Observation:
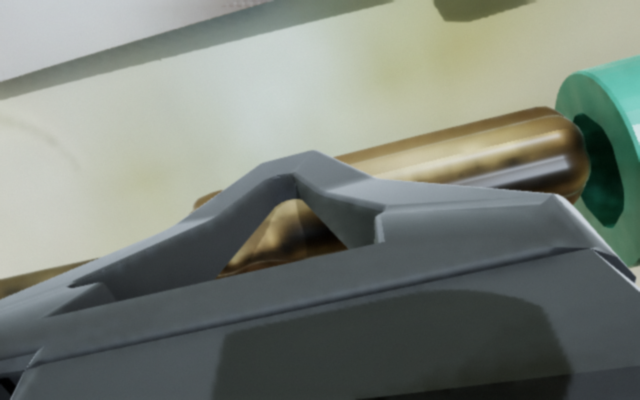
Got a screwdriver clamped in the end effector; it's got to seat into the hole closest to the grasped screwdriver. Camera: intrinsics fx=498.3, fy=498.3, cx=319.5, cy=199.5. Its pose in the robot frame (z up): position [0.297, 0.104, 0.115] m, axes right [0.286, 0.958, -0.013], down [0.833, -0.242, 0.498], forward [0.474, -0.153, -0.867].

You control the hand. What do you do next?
Shift the screwdriver 4.6 mm down in the image and 2.4 mm farther from the camera. Then push it straight in.
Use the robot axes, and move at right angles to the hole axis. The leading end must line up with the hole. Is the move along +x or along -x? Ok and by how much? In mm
5.2 mm +x
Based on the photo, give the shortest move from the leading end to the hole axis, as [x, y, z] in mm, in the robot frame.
[5.2, 0.0, 0.4]
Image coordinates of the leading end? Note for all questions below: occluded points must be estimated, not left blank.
(581, 150)
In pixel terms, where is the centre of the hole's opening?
(593, 170)
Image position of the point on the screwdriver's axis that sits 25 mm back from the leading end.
(461, 180)
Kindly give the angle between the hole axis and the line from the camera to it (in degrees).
70.2
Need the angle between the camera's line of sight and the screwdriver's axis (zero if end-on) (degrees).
70.5
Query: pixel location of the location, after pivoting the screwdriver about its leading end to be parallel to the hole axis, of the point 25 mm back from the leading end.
(461, 180)
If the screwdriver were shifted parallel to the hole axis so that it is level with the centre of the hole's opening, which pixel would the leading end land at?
(591, 148)
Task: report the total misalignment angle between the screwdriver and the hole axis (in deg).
0.2
